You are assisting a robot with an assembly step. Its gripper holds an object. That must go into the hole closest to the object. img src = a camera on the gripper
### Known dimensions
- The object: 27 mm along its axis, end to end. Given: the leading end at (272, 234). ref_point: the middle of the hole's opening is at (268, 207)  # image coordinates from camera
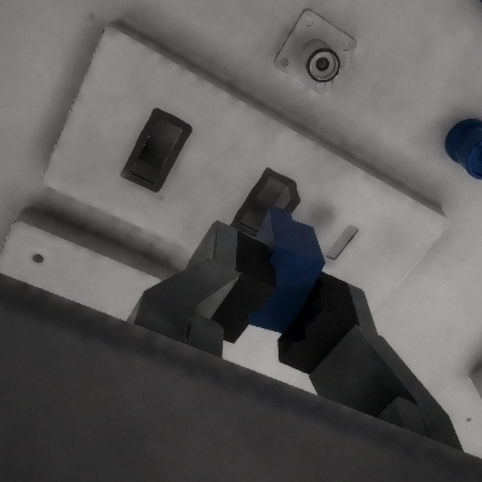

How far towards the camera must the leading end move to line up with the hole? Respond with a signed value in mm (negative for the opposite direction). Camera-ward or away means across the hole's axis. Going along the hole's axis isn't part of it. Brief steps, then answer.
Leading end at (272, 234), hole at (268, 207)
Gap along the axis ≈ 15.7 mm
Pushed straight in, it lands at (269, 207)
Its miss has a component of 0.0 px towards the camera
Scale that way ≈ 2.85 px/mm
Offset = 0.0 / 2.85 = 0.0 mm
=> 0.0
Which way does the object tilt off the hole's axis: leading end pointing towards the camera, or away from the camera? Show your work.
If it were straight, the object would be seen about 32° from end-on
It's seen about 29° from end-on
Its back end leans 32 - 29 = 3° towards the camera, so its leading end points away from the camera
=> Away
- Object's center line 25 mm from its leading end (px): (281, 287)
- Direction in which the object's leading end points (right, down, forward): [-0.10, -0.41, 0.91]
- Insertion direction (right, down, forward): [-0.07, -0.47, 0.88]
